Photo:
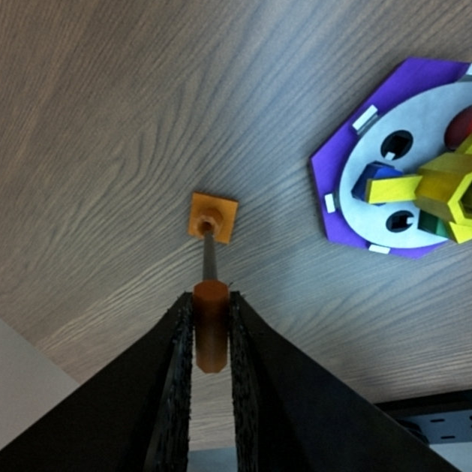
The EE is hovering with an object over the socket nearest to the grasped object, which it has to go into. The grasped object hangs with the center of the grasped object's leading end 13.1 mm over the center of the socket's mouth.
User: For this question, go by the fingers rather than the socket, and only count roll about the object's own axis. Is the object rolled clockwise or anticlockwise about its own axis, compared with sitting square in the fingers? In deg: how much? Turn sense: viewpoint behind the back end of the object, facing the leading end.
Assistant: Hard to tell from this view: probably between 23.0° clockwise and 8.0° anticlockwise. I'd look again from closer, or from another side.
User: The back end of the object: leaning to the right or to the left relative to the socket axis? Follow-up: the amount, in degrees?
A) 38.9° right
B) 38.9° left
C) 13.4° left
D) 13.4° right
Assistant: D
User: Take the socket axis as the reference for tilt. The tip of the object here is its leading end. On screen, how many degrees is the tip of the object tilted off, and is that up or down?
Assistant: 2.9°, down
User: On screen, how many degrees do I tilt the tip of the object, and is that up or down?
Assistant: 2.9°, up
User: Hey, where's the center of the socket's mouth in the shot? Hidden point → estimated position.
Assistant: (205, 228)
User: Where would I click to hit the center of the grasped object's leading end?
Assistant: (208, 233)
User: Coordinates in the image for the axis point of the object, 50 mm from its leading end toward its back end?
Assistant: (209, 257)
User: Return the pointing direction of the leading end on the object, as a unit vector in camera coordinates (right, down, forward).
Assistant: [-0.02, -0.41, 0.91]
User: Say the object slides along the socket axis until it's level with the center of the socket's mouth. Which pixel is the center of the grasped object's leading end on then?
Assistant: (211, 228)
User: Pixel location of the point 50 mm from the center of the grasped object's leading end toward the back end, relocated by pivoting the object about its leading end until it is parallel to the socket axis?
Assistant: (193, 259)
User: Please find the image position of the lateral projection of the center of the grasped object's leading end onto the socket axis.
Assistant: (202, 233)
